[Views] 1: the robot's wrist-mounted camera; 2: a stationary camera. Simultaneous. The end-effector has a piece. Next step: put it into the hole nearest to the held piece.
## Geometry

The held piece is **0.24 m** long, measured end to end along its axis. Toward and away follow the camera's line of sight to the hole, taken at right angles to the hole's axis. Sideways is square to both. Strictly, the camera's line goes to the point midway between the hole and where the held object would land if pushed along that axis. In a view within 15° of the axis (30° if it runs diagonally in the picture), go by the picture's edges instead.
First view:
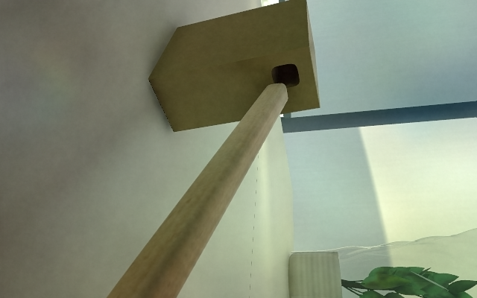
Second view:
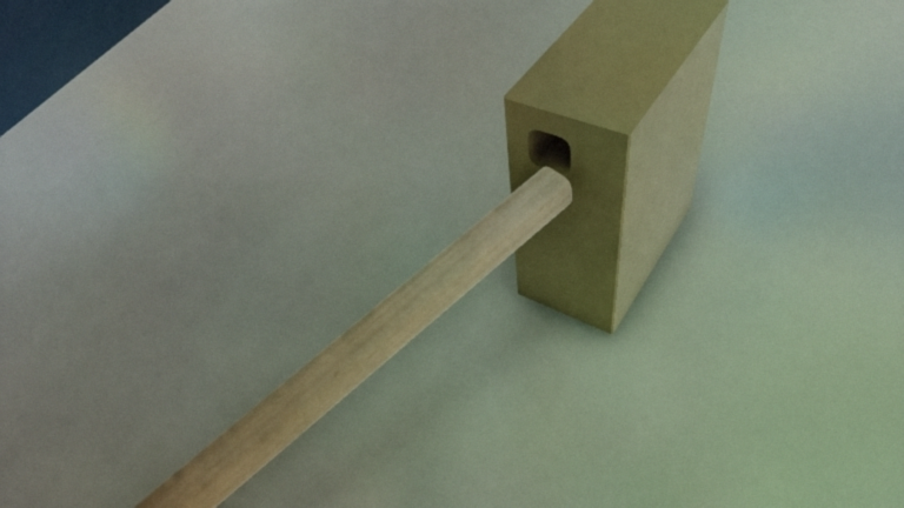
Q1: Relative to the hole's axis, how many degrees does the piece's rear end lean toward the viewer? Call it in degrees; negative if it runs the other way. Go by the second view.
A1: -13

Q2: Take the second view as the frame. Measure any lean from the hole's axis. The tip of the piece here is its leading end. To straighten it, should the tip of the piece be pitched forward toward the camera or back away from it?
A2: The tip should be pitched back away from the camera.

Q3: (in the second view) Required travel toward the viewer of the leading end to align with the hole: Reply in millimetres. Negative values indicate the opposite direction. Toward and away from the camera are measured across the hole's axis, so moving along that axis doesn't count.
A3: 1.4

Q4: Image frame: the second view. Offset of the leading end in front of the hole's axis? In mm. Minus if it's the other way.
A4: -1.4

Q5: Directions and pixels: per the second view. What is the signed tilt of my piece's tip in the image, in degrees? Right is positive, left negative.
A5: 11°

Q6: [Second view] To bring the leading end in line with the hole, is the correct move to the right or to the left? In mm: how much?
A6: 5.5 mm left

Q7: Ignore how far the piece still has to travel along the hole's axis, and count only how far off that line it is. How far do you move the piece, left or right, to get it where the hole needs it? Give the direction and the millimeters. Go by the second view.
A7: 5.5 mm left
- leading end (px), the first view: [277, 93]
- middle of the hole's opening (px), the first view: [285, 76]
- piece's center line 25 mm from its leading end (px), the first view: [261, 117]
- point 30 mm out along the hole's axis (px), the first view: [283, 125]
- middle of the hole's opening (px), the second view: [549, 152]
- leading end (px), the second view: [559, 183]
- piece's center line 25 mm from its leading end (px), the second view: [467, 261]
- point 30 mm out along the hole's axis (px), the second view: [467, 251]
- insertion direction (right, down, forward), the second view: [0.55, -0.66, 0.51]
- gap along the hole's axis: 3.6 mm
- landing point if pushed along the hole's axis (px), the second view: [567, 172]
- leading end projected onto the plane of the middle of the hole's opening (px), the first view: [277, 88]

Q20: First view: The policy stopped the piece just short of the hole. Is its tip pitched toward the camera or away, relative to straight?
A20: Its tip is pitched away from the camera.
